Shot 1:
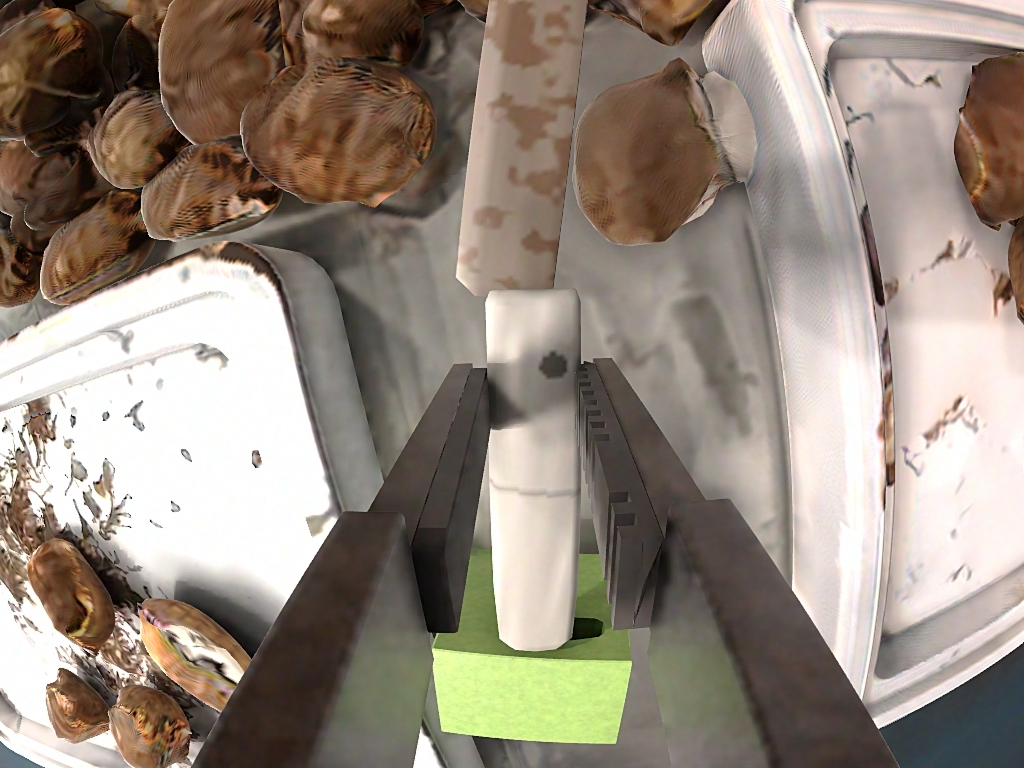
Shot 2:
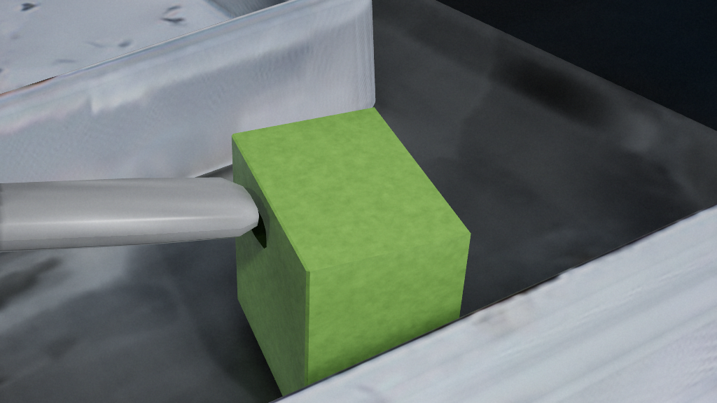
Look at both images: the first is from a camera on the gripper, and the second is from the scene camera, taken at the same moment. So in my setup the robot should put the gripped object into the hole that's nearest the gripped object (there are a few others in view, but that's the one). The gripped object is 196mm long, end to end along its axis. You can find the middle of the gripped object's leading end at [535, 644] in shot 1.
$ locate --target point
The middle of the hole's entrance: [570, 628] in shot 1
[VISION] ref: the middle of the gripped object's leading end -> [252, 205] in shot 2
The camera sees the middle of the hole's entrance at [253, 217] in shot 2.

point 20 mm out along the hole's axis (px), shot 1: [573, 574]
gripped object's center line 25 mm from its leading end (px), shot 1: [536, 586]
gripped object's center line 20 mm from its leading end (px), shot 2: [170, 209]
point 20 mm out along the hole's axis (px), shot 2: [175, 234]
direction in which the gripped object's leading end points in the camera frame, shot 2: [0.90, -0.04, 0.44]
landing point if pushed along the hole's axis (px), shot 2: [264, 203]
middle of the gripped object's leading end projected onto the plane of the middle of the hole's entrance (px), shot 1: [535, 652]
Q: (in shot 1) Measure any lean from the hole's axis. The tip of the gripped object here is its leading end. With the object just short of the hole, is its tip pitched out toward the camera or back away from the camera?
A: Back away from the camera
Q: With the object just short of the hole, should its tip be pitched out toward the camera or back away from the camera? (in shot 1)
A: Out toward the camera
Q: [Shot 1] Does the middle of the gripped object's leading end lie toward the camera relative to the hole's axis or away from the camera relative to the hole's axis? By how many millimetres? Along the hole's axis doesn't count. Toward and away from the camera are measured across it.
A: 11.2 mm toward
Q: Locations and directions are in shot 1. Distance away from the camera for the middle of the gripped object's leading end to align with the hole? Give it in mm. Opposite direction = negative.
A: 11.2
